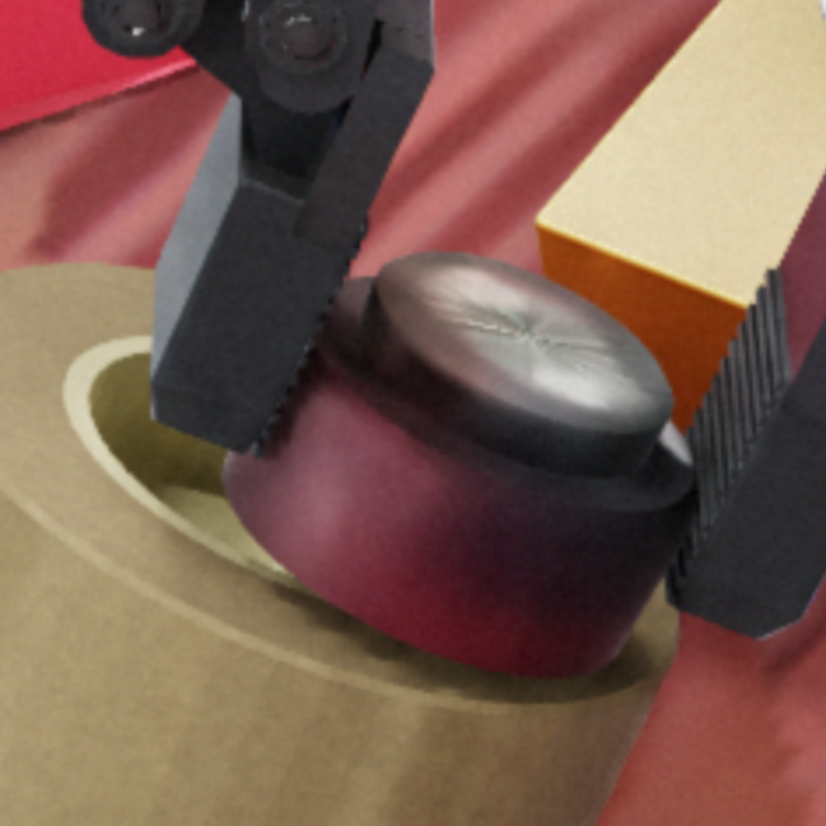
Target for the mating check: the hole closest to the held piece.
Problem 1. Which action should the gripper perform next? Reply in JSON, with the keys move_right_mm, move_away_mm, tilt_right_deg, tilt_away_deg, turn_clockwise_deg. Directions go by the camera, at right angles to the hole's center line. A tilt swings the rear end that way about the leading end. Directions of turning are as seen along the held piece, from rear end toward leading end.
{"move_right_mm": -9.0, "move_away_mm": 7.8, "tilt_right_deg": -1, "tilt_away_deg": 0, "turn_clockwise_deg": 0}
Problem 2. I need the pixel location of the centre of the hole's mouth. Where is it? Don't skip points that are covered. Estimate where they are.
(307, 477)
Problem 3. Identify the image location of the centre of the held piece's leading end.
(423, 553)
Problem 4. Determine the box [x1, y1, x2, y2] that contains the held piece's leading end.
[219, 430, 624, 678]
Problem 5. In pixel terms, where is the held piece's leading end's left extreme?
(223, 458)
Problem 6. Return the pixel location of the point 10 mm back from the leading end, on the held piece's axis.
(484, 425)
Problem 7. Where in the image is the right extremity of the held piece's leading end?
(622, 648)
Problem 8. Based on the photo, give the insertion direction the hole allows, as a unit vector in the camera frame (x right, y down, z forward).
[-0.39, 0.85, 0.36]
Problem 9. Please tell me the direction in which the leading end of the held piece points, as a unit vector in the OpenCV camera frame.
[-0.41, 0.84, 0.36]
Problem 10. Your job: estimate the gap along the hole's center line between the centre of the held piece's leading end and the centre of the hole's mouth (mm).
1.9
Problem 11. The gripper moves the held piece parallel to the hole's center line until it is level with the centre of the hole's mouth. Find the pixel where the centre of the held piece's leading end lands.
(412, 577)
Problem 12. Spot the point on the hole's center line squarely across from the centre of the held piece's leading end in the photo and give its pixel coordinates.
(318, 453)
